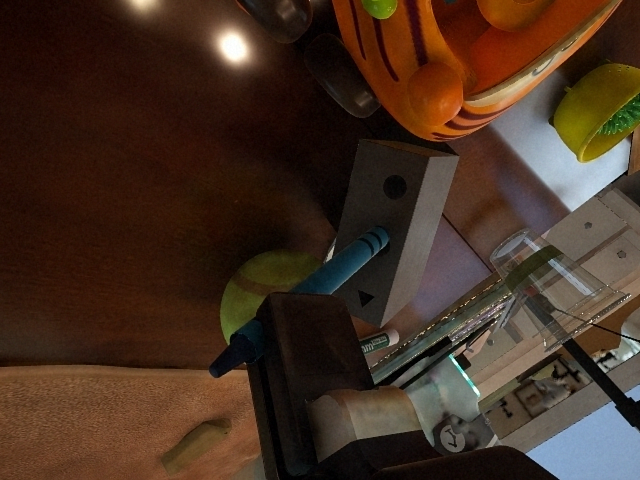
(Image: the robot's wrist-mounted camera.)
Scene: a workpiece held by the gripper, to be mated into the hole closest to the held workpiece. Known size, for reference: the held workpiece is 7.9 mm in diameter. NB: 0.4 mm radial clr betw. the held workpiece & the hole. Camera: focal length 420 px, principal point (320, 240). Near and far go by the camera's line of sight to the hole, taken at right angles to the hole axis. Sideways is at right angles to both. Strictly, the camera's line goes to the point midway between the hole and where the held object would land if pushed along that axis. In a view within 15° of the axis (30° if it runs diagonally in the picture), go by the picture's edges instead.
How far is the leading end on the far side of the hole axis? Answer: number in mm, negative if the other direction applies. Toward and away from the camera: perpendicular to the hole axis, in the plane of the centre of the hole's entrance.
-3.6
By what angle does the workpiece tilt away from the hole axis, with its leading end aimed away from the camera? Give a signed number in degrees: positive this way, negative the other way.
-7
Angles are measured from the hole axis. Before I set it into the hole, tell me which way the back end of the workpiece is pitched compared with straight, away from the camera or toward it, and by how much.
Away from the camera by 7°
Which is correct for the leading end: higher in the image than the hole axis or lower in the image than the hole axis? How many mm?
higher, 3.1 mm
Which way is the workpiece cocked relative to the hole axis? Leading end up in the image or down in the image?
up
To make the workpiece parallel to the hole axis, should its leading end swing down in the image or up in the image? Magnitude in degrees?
down, 8°
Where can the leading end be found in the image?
(380, 235)
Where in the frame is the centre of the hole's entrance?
(379, 245)
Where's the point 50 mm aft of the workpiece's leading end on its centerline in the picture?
(301, 300)
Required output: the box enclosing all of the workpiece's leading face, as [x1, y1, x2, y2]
[370, 225, 390, 245]
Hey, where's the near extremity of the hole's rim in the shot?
(389, 240)
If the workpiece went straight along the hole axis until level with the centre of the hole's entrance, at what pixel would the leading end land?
(383, 233)
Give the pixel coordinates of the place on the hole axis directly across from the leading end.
(375, 246)
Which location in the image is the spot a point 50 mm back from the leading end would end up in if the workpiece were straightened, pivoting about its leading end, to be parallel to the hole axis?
(305, 267)
